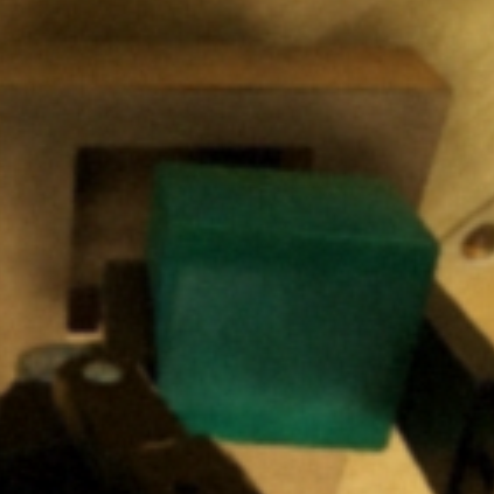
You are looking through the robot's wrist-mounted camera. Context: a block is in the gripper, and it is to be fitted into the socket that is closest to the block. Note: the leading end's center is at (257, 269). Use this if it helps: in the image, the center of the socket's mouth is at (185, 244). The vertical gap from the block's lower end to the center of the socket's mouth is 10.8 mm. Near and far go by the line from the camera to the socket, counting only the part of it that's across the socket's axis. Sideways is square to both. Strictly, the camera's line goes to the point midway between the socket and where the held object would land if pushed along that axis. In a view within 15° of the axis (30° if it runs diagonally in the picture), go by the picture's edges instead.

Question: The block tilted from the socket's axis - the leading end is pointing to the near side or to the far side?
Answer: Far side
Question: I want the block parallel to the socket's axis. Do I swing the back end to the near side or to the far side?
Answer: Far side
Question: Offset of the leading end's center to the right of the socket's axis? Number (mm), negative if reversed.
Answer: 9.9
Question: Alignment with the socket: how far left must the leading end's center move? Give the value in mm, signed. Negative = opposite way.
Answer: 9.9
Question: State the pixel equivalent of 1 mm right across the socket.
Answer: 5.6
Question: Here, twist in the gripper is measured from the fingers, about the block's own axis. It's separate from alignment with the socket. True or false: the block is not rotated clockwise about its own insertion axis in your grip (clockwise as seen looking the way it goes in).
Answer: False
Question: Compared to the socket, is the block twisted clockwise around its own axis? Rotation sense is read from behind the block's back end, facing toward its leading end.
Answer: Yes
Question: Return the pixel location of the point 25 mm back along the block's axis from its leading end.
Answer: (284, 342)
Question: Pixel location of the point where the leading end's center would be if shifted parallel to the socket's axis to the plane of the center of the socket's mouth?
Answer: (241, 236)
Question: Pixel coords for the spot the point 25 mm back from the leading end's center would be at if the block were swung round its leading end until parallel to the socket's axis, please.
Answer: (299, 360)
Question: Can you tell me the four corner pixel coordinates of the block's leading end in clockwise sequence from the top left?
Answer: (155, 158), (394, 176), (348, 368), (131, 354)
